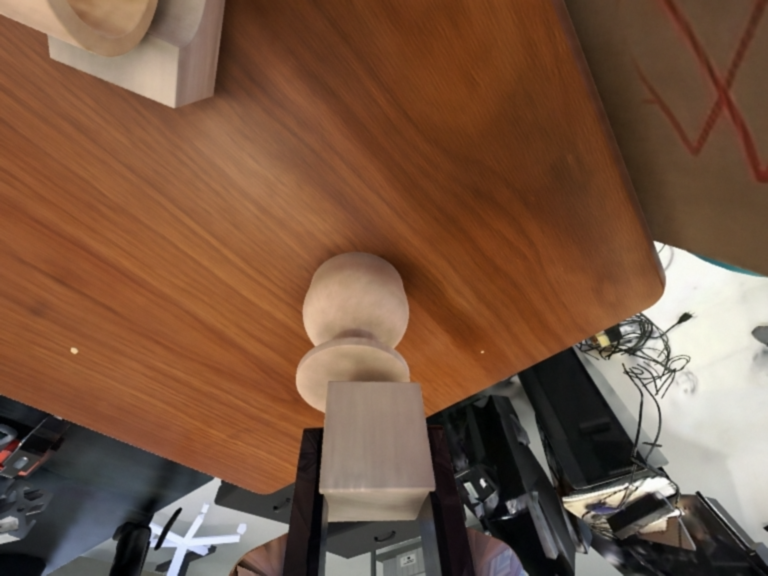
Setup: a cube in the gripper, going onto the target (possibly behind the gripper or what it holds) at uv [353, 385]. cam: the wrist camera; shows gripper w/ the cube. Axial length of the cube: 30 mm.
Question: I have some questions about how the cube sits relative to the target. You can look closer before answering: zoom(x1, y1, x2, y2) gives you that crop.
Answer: zoom(140, 250, 460, 570)
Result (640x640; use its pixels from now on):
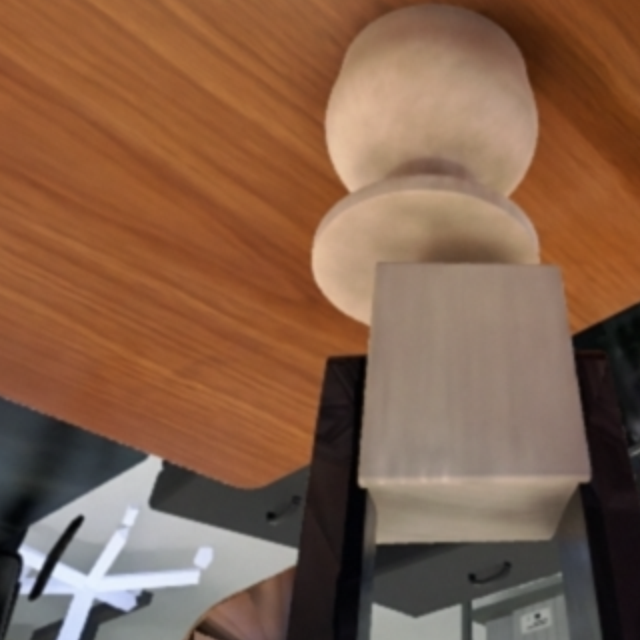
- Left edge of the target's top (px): (310, 270)
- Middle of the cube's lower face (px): (461, 307)
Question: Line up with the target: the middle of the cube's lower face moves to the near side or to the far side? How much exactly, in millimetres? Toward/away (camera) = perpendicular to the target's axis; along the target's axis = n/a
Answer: Far side, 3 mm
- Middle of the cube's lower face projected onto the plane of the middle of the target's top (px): (461, 261)
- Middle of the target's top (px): (426, 270)
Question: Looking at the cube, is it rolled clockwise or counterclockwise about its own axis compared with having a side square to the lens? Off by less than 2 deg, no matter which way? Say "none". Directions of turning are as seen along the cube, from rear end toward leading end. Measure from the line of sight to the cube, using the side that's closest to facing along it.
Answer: Clockwise
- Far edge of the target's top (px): (426, 337)
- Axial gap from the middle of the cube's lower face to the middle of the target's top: 9 mm
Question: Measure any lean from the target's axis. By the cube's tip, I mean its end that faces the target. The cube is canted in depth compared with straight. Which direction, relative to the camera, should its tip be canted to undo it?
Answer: Away from the camera
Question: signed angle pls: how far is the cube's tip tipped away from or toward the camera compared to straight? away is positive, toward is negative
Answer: -7°
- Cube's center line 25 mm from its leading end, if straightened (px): (462, 468)
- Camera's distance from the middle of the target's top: 12.4 cm
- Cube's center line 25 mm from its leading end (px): (463, 476)
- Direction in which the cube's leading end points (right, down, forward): [-0.04, -0.68, 0.73]
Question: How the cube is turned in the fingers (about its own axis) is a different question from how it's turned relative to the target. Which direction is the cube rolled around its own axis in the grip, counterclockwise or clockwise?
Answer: Clockwise
